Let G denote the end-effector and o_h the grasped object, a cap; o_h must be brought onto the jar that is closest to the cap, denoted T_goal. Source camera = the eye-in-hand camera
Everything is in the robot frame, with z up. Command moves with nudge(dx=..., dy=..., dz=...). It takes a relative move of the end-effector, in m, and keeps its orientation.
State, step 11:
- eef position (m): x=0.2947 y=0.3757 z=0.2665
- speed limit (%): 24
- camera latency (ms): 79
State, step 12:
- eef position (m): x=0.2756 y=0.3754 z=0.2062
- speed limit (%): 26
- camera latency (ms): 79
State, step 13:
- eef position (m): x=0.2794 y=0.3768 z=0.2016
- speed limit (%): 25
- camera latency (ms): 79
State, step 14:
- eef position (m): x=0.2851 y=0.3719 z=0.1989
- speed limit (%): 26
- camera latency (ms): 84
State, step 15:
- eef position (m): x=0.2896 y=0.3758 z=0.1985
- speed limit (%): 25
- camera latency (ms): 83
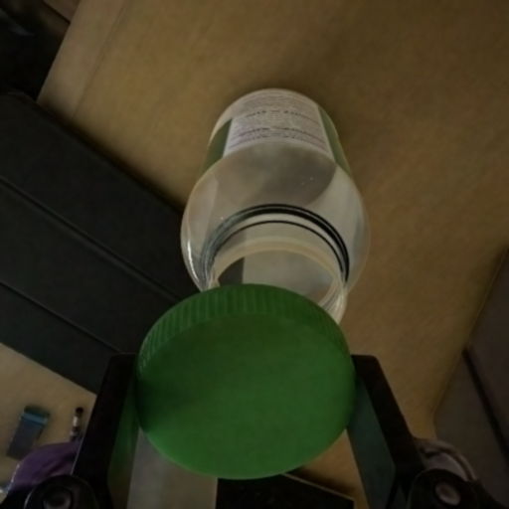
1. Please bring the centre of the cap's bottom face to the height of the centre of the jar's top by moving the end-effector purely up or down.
nudge(dx=0.0000, dy=0.0000, dz=-0.0339)
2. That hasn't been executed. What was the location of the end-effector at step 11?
x=0.2947 y=0.3757 z=0.2665
